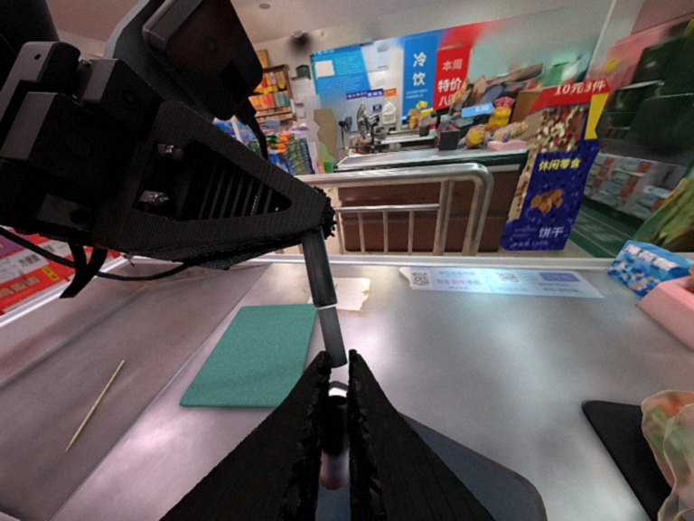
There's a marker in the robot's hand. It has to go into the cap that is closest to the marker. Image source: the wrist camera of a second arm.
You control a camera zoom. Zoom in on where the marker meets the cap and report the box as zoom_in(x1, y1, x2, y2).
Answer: zoom_in(260, 290, 430, 460)
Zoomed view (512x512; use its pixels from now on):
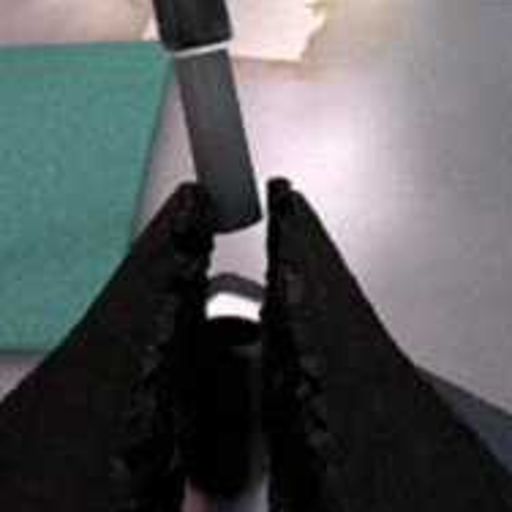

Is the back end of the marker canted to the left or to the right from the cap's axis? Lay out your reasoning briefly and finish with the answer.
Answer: Leading end at (235, 224)
20 mm back along its center line: (205, 77)
If it were straight, that would be at (241, 73)
The difference has a component of 36.1 px to the left
At about 7.03 px/mm, that's 36.1 / 7.03 = 5.1 mm
Its back end leans asin(5.1 / 20) = 15° that way, so its leading end points to the right
Final answer: left

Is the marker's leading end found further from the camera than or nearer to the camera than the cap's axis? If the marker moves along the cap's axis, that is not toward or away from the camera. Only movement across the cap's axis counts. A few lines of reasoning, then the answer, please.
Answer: Leading end at (235, 224), cap at (229, 331)
Gap along the axis ≈ 11.8 mm
Pushed straight in, it lands at (231, 319)
Its miss has a component of 11.8 px further from the camera
Scale that way ≈ 3.31 px/mm
Offset = 11.8 / 3.31 = 3.6 mm
Final answer: further

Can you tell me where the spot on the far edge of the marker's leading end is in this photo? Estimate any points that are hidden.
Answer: (235, 216)

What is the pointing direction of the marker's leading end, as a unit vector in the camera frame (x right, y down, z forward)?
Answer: [0.22, 0.96, -0.19]
